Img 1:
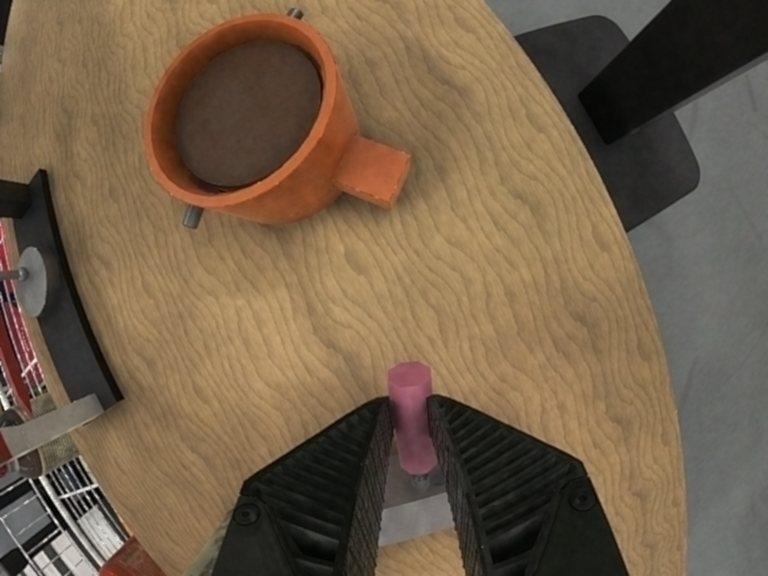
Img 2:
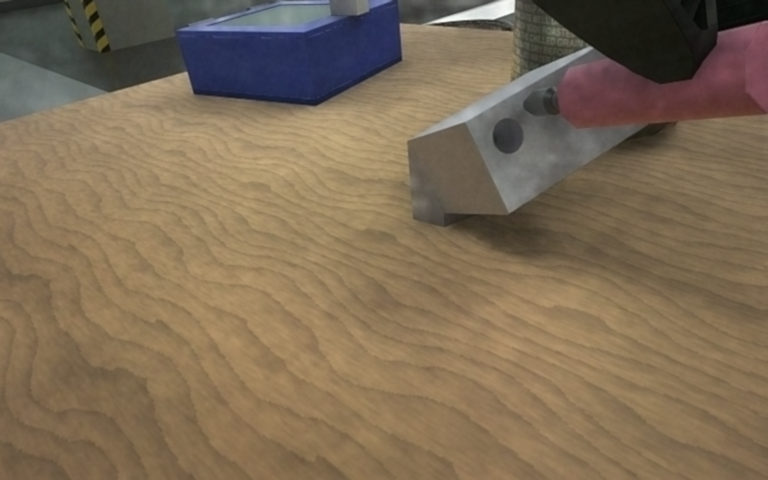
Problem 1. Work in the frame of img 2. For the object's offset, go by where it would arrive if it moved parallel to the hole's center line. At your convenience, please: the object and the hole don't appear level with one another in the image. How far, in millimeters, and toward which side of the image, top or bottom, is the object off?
Toward the top, 6 mm
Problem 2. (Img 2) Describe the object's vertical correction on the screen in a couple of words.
Move it down
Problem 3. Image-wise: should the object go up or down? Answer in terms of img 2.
Down
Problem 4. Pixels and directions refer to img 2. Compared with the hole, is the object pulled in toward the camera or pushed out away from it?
Pushed out
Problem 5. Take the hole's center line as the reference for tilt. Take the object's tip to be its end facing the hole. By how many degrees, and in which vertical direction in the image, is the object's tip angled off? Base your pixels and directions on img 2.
5° up
